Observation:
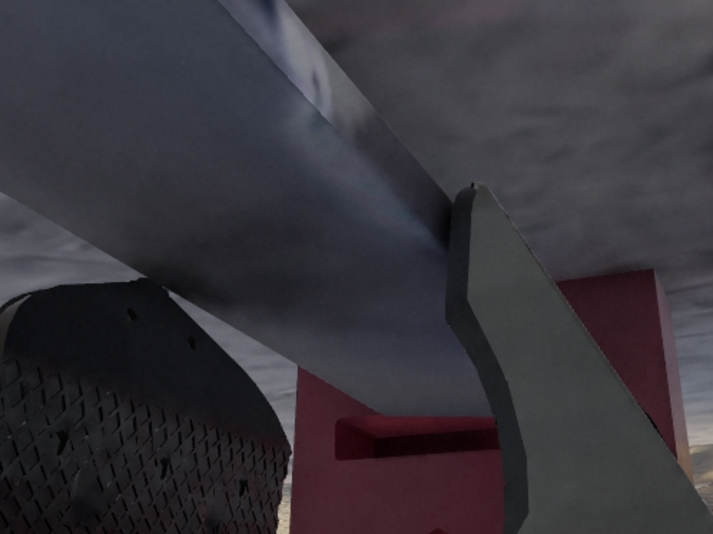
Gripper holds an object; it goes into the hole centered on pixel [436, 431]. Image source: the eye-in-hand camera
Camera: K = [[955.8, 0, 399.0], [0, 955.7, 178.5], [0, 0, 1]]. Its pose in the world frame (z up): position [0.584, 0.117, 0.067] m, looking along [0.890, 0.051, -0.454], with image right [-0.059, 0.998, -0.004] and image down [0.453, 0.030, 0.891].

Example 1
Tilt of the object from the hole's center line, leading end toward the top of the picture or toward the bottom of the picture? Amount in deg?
0°
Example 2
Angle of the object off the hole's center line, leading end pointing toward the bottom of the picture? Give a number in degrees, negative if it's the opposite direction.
0
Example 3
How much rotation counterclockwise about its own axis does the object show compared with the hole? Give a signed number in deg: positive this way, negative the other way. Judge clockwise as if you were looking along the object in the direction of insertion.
-5
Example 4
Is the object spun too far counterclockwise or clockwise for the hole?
Clockwise
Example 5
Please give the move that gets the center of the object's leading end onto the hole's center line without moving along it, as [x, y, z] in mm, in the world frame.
[4.9, -10.4, 4.3]
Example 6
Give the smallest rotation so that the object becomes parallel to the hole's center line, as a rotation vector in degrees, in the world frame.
[0, 0, 0]
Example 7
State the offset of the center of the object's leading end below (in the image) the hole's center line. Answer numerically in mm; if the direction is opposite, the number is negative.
-4.3
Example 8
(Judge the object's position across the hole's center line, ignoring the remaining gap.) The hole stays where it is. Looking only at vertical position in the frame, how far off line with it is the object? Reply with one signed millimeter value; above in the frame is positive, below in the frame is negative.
+4.3 mm
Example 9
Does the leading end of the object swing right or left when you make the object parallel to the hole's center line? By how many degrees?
0°
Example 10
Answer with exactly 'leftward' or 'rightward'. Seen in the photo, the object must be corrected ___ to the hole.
leftward
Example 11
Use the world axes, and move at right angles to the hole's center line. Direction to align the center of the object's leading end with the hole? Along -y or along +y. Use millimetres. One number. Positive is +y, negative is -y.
-10.4
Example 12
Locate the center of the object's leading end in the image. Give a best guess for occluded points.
(488, 399)
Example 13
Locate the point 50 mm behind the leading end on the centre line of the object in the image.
(388, 316)
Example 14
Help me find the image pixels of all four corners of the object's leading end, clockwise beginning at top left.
(388, 382), (599, 380), (599, 419), (384, 418)
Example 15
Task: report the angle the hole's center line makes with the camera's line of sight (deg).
23°
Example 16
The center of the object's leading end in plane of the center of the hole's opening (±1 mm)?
No
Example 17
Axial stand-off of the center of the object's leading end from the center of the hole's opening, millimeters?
3.0 mm
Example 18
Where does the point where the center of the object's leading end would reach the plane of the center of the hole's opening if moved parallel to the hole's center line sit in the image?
(493, 403)
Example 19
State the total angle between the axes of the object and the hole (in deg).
1°
